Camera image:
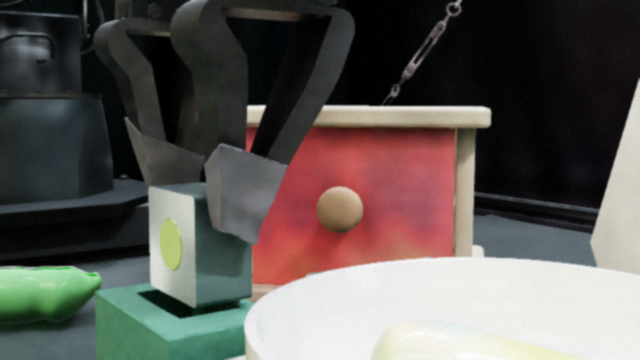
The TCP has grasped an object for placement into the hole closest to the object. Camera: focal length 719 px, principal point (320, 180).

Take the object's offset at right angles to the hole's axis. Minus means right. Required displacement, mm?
4.7 mm

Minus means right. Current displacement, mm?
-4.7 mm
